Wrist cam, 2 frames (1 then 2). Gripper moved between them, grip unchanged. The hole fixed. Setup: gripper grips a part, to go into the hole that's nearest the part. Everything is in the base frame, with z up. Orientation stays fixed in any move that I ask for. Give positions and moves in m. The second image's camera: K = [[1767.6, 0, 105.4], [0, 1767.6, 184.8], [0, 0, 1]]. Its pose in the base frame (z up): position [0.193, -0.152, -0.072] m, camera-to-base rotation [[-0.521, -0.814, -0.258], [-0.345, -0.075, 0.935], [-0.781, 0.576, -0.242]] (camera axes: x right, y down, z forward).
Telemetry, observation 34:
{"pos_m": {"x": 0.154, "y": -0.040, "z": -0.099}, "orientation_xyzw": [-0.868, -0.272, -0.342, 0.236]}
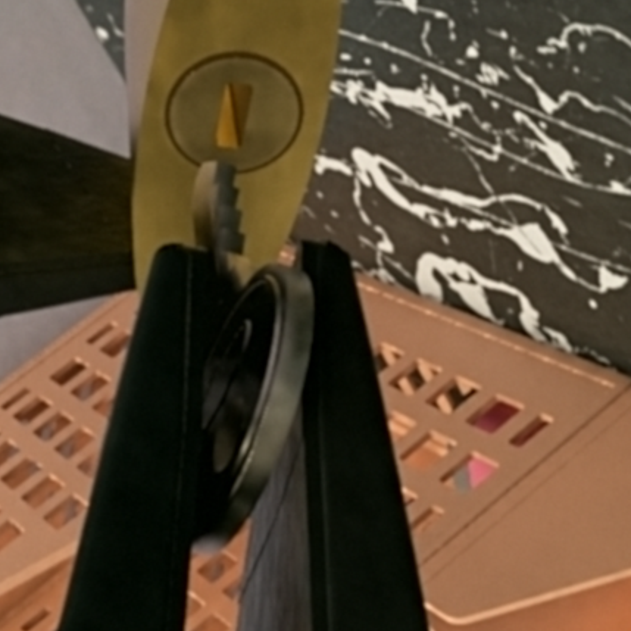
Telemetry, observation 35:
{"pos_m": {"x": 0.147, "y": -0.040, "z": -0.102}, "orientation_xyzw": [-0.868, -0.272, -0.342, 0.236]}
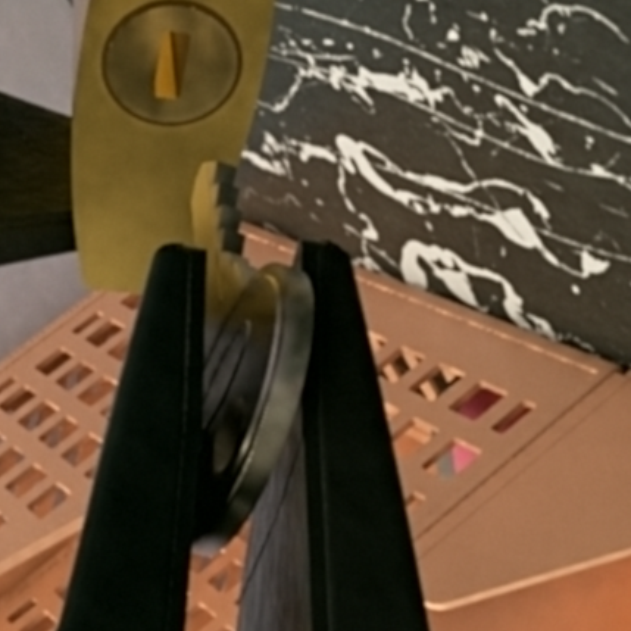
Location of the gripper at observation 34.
{"x": 0.154, "y": -0.040, "z": -0.099}

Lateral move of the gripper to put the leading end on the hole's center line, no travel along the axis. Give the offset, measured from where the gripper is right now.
{"x": 0.005, "y": -0.001, "z": 0.000}
